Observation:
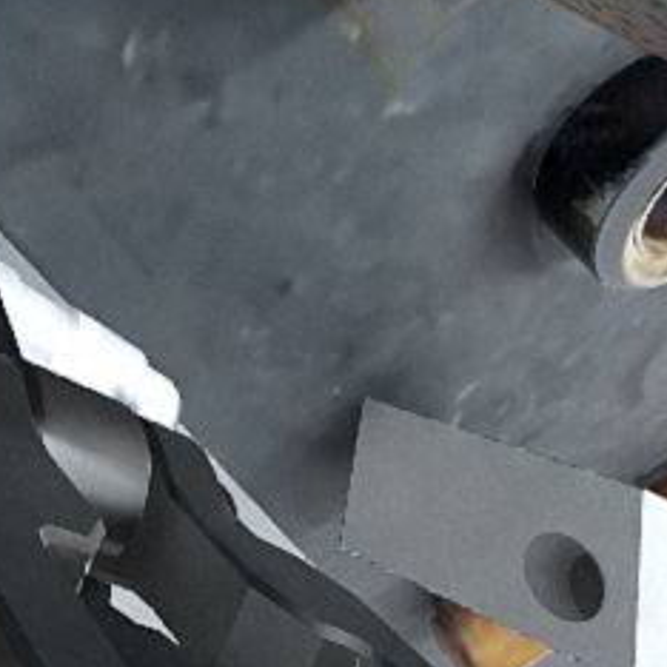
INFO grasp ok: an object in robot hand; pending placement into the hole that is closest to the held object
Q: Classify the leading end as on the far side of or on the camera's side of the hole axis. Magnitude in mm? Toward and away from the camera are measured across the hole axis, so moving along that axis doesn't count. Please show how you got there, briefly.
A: Leading end at [163, 421], hole at [562, 576]
Gap along the axis ≈ 129.9 mm
Pushed straight in, it lands at [536, 561]
Its miss has a component of 28.2 px away from the camera
Scale that way ≈ 5.56 px/mm
Offset = 28.2 / 5.56 = 5.1 mm
So: 5.1 mm to the far side

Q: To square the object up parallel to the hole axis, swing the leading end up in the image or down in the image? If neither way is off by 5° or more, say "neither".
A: Up

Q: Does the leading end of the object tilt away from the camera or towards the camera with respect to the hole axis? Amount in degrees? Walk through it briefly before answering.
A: If it were straight, the object would be seen about 38° from end-on
It's seen about 60° from end-on
Its back end leans 60 - 38 = 22° away from the camera, so its leading end points towards the camera
So: 22° towards

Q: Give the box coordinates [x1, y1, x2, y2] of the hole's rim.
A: [523, 531, 604, 622]

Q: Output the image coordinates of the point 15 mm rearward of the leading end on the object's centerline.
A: [78, 366]

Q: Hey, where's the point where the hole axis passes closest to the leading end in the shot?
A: [191, 438]
